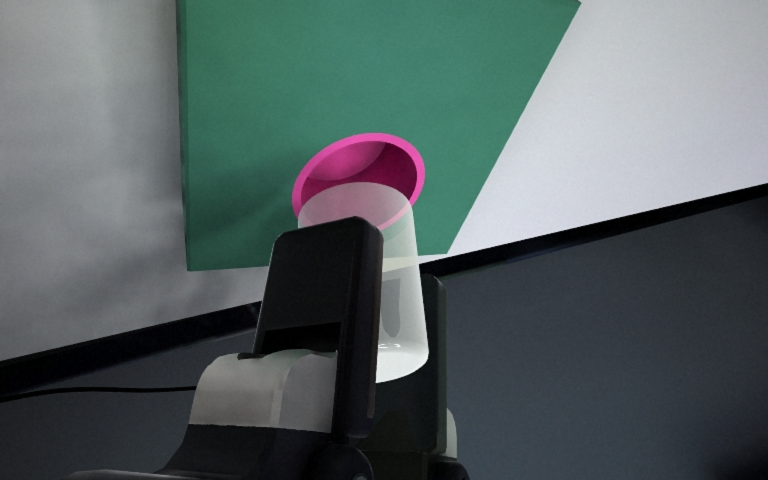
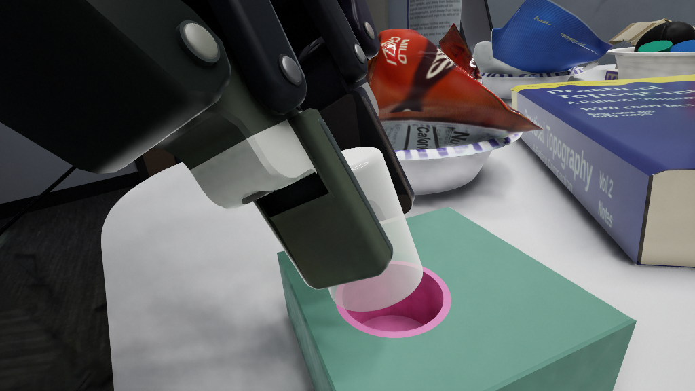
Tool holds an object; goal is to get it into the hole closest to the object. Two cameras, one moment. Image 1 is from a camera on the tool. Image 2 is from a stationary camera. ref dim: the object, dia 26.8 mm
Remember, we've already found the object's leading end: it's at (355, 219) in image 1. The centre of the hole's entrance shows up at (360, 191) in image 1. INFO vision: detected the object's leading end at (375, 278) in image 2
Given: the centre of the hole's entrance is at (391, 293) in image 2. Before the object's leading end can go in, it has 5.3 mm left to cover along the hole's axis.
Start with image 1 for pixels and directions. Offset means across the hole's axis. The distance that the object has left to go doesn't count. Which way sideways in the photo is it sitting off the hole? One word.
left
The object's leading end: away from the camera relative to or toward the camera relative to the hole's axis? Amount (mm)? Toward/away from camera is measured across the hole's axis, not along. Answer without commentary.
3 mm away
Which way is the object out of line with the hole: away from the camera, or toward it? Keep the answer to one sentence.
It is out of line away from the camera.
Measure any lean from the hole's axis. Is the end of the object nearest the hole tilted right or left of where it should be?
right
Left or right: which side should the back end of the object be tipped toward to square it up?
Right
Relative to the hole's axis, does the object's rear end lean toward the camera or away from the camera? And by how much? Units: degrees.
5° away
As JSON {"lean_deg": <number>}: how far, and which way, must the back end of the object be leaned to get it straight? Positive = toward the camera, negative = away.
{"lean_deg": 5}
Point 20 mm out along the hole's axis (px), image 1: (387, 253)
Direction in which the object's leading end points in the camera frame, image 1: [-0.13, -0.83, 0.54]
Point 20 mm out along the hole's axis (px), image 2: (390, 232)
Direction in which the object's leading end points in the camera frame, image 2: [0.29, 0.90, 0.33]
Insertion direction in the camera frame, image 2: [0.07, 0.91, 0.40]
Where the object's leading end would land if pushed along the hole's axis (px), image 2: (376, 293)
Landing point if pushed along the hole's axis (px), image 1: (349, 204)
